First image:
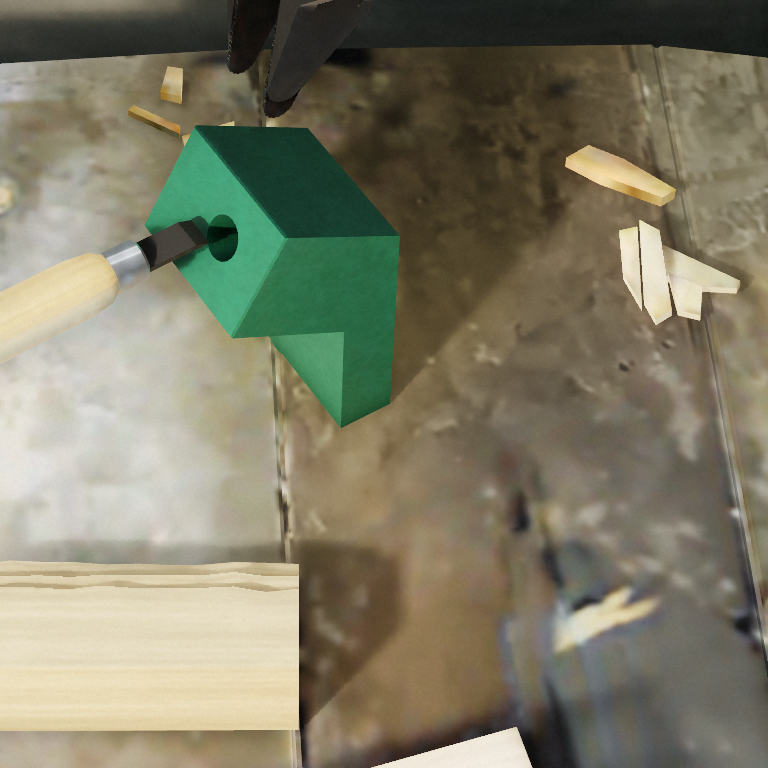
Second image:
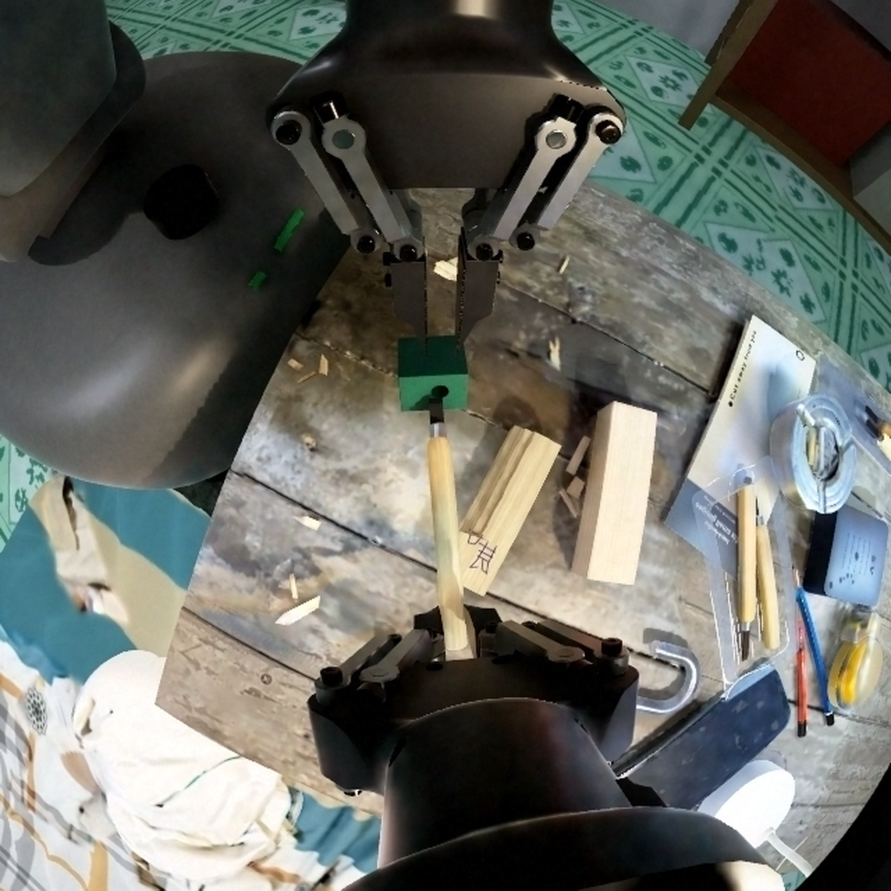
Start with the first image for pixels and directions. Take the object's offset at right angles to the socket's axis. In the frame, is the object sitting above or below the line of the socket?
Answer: Above

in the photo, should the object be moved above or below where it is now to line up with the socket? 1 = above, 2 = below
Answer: 2

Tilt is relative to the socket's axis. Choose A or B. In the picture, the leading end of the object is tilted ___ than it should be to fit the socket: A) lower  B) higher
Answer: B

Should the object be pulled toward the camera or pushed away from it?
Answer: pulled

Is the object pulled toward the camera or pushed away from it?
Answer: pushed

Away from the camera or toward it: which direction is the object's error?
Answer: Away from the camera.

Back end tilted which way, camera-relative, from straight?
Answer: Away from the camera.

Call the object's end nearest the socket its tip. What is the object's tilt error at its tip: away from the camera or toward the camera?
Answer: The tip is off by 21° toward the camera.
